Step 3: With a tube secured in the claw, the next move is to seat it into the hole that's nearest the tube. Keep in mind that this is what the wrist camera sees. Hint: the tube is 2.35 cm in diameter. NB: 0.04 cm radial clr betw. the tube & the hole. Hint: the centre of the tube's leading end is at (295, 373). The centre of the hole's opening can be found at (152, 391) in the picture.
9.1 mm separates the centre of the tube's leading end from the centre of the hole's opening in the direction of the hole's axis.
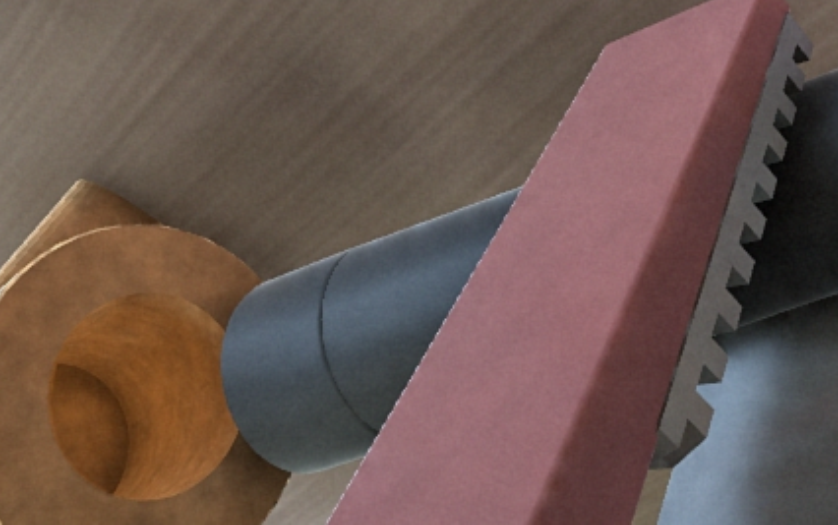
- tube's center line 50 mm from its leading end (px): (626, 254)

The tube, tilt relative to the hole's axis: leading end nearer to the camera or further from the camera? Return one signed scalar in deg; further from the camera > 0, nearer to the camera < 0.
-10.1

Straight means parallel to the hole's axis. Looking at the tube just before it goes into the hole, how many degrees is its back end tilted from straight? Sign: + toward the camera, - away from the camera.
-10.1°

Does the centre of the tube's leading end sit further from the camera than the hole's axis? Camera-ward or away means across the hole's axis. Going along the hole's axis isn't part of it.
yes

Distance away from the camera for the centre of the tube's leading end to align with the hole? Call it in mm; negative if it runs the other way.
-13.4
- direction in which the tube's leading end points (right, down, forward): [-0.75, 0.40, 0.53]
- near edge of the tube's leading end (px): (223, 412)
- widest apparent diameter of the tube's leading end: 197 px
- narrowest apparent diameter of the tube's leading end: 148 px
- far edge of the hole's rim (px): (236, 352)
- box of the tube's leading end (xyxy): [215, 279, 366, 474]
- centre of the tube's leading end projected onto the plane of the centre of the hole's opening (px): (261, 389)
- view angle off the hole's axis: 24.1°
